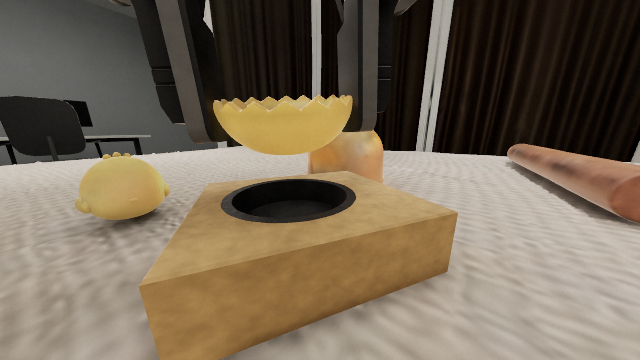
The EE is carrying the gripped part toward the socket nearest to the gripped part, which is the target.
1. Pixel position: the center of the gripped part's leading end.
[290, 148]
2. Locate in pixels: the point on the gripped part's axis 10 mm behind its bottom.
[288, 122]
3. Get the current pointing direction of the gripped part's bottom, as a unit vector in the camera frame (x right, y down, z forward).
[0.03, 0.90, 0.43]
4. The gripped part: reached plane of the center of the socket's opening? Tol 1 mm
no
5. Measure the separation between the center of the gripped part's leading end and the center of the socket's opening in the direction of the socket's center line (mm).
18.8
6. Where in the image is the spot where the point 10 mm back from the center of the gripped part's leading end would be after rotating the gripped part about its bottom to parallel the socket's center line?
[289, 122]
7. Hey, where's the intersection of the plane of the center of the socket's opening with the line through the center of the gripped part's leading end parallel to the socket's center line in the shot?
[292, 193]
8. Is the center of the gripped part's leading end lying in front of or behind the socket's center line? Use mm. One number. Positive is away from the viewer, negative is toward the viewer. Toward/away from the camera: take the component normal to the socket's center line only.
0.7
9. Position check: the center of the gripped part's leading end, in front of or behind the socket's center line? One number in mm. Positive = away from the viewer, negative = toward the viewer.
0.7
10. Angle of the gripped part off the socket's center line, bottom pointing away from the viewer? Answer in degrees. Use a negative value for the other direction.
11
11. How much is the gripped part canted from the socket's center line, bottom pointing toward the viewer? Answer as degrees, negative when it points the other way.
-11
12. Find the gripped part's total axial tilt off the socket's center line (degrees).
11
